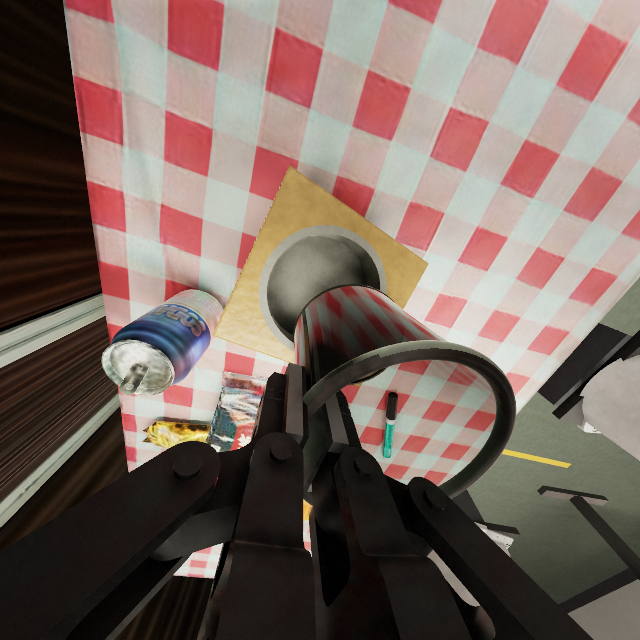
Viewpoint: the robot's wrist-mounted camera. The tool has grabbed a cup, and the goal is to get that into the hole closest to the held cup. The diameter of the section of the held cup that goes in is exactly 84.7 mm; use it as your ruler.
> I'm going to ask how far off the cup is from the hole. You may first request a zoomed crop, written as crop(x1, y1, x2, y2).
crop(270, 120, 640, 490)
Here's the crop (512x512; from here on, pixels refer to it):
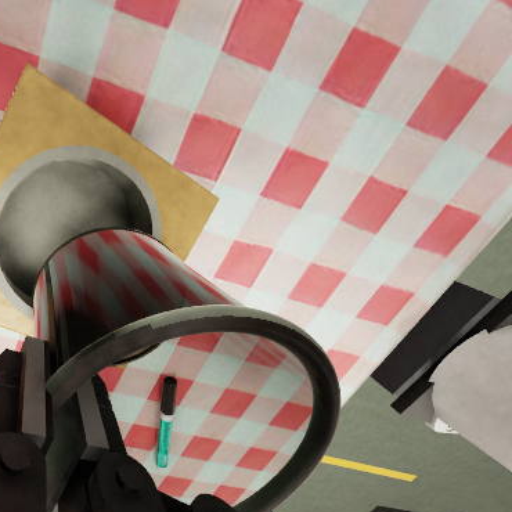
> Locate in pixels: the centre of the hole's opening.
[79, 243]
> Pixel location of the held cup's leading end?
[109, 300]
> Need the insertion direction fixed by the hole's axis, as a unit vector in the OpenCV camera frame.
[-0.28, -0.27, 0.92]
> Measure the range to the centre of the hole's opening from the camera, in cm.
17.5 cm
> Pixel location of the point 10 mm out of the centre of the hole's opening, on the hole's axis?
[85, 246]
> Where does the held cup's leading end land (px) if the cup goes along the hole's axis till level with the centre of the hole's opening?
[101, 294]
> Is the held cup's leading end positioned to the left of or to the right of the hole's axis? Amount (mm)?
Right, 14.0 mm
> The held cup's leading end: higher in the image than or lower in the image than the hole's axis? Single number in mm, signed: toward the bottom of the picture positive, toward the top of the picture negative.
30.8
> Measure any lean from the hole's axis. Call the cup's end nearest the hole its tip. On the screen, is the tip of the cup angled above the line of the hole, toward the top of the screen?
Yes
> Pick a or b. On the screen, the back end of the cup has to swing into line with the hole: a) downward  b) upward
b
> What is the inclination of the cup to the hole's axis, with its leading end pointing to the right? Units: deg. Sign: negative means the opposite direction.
10
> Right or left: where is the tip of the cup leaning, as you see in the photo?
right
